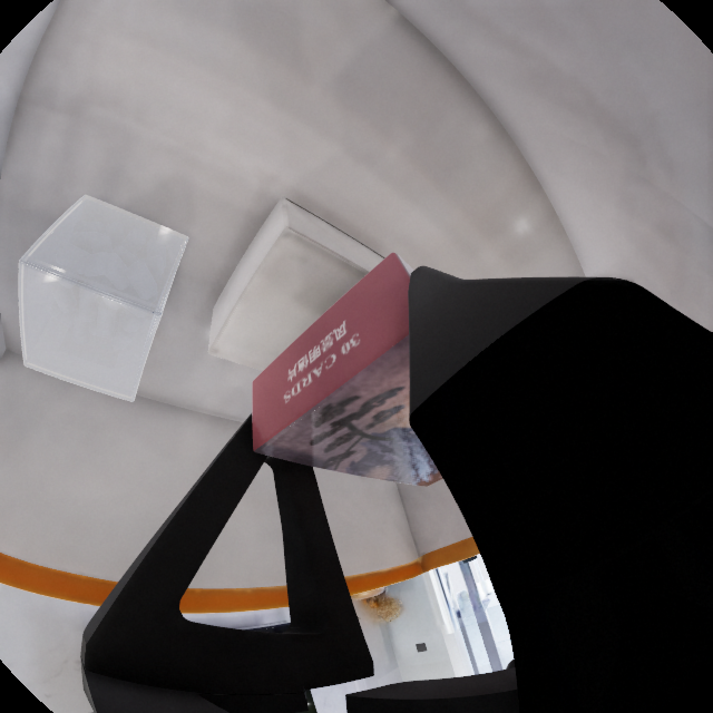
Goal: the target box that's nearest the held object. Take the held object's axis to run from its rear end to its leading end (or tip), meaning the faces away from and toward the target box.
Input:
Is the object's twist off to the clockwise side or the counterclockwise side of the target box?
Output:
clockwise
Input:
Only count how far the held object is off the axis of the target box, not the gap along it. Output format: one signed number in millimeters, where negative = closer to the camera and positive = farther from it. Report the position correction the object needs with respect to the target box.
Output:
23
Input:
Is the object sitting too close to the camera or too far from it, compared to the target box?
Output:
Too close
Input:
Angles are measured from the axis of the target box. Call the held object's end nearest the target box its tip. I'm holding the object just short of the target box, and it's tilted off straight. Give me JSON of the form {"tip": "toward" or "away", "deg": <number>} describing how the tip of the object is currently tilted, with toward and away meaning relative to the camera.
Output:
{"tip": "away", "deg": 2}
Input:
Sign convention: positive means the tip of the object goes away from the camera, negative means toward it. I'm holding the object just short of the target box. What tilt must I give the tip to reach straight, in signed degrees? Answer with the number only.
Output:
-2
